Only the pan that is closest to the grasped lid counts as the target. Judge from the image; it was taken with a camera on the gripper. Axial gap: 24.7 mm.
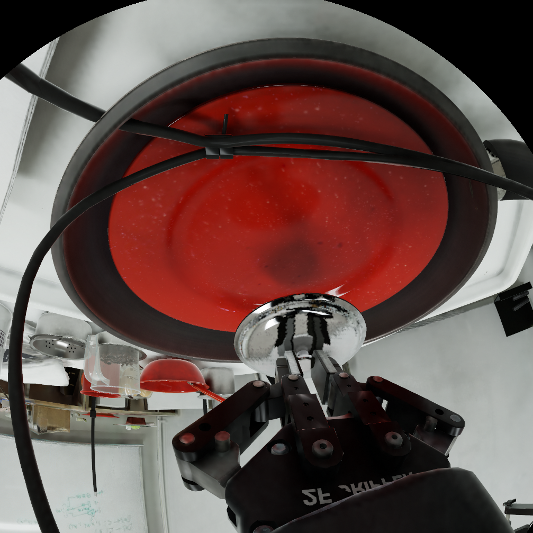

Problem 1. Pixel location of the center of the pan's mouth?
[292, 306]
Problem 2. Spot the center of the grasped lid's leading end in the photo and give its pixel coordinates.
[301, 343]
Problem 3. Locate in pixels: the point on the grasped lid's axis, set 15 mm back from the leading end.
[303, 361]
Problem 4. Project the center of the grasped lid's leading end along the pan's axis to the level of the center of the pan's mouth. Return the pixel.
[296, 312]
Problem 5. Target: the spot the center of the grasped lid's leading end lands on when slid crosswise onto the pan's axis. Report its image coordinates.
[297, 339]
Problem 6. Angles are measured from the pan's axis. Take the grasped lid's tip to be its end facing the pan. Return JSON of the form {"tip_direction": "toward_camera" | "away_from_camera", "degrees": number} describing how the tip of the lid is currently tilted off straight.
{"tip_direction": "away_from_camera", "degrees": 19}
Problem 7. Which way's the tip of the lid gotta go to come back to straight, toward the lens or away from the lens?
Toward
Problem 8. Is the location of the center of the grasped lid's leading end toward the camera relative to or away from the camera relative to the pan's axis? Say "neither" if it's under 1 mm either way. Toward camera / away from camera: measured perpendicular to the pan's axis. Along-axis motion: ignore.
Away
